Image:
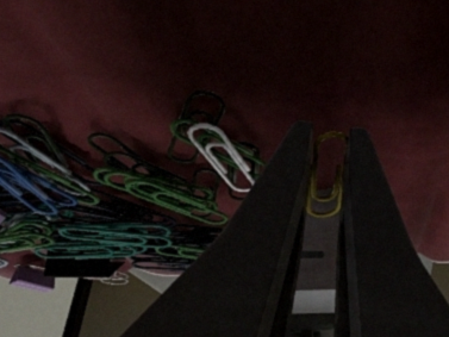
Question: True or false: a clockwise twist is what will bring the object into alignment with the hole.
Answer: True
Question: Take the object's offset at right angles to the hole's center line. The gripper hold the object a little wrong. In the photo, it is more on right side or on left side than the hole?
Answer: Right side
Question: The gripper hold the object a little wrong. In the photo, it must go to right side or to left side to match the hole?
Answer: Left side
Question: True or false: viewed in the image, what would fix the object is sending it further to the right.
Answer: False
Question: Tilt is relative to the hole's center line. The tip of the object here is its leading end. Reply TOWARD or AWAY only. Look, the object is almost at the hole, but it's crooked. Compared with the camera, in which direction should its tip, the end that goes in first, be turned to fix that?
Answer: AWAY
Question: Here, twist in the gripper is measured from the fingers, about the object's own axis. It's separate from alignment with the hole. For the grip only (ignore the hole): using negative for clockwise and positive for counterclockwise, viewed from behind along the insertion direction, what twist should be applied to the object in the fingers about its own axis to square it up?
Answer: -10.1°
